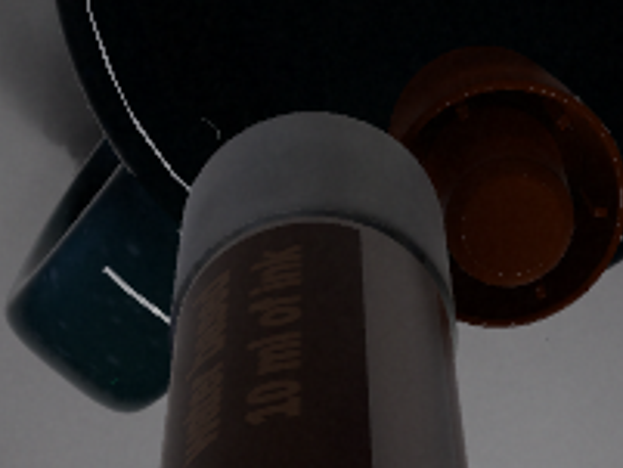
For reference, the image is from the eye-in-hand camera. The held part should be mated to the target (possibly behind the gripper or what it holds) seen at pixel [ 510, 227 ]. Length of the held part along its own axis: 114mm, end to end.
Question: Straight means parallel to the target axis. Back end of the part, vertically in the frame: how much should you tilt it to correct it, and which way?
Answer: 9°, up

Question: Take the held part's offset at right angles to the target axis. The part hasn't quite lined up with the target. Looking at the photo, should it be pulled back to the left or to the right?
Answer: It should be pulled back to the right.

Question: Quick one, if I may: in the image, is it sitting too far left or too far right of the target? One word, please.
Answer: left

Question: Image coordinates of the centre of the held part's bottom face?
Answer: (312, 238)

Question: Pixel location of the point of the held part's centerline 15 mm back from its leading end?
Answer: (313, 337)

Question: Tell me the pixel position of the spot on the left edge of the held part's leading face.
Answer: (181, 238)

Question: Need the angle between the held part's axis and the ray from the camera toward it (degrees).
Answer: 24

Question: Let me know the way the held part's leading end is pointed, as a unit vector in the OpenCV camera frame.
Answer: [0.00, -0.61, 0.79]

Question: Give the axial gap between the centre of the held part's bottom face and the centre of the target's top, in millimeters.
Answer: 3

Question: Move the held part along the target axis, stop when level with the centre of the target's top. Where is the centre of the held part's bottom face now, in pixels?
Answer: (312, 225)

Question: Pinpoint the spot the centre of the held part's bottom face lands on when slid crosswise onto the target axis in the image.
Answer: (514, 239)
